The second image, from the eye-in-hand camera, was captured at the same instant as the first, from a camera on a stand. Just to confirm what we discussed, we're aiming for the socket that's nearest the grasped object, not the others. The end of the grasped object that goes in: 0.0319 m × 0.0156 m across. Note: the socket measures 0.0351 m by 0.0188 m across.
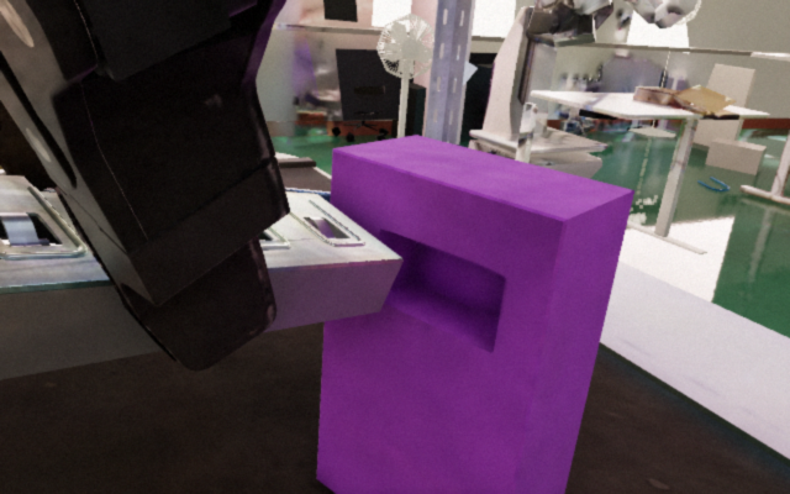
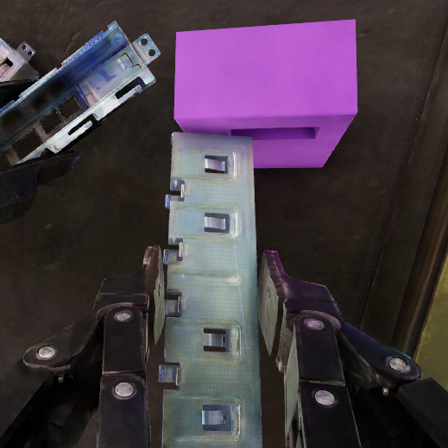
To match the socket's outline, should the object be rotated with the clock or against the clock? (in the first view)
against
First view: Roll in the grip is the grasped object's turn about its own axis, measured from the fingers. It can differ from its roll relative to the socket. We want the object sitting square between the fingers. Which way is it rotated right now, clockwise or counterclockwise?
Right now it's rotated clockwise, by 4°.
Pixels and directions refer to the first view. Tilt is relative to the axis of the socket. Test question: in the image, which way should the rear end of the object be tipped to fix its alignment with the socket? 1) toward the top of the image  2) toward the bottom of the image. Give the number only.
2
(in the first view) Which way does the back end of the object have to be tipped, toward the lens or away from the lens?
Away from the lens
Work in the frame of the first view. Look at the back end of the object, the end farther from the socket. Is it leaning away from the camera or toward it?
Toward it
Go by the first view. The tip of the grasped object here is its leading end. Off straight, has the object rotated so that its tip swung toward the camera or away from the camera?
Away from the camera
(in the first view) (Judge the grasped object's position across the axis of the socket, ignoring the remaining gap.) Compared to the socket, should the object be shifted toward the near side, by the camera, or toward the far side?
Toward the near side, 19 mm.
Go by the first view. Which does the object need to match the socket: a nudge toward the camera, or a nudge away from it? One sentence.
It needs a nudge toward the camera.
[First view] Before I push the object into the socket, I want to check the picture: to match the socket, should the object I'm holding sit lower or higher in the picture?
lower
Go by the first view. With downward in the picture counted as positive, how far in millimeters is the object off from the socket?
-15 mm
